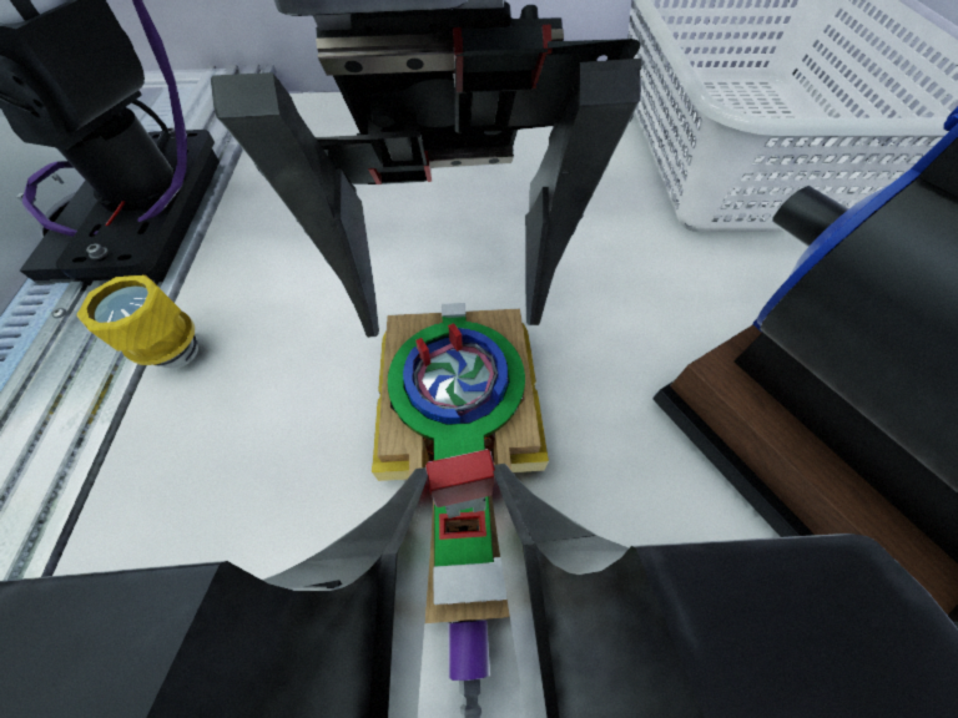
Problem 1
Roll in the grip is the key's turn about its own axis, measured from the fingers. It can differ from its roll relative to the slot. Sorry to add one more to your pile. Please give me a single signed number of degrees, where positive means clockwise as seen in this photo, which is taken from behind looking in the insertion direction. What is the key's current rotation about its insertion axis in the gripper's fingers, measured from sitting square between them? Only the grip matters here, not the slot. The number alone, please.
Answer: -10
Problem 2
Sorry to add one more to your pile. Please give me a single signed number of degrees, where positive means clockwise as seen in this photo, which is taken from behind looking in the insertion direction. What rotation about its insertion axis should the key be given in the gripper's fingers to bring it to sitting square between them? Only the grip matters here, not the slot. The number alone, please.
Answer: 10
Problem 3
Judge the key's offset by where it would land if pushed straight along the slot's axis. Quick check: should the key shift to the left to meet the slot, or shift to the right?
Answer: It should shift to the left.
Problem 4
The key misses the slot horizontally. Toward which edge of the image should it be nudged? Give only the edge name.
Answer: left
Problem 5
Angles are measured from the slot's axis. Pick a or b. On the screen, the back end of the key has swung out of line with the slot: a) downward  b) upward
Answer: b
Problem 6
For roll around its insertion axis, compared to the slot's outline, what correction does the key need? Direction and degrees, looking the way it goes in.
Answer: Clockwise 9°
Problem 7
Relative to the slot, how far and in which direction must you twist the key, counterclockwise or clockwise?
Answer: Twist it 9° clockwise.
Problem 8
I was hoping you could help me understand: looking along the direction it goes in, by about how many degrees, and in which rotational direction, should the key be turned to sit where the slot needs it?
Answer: 9° clockwise
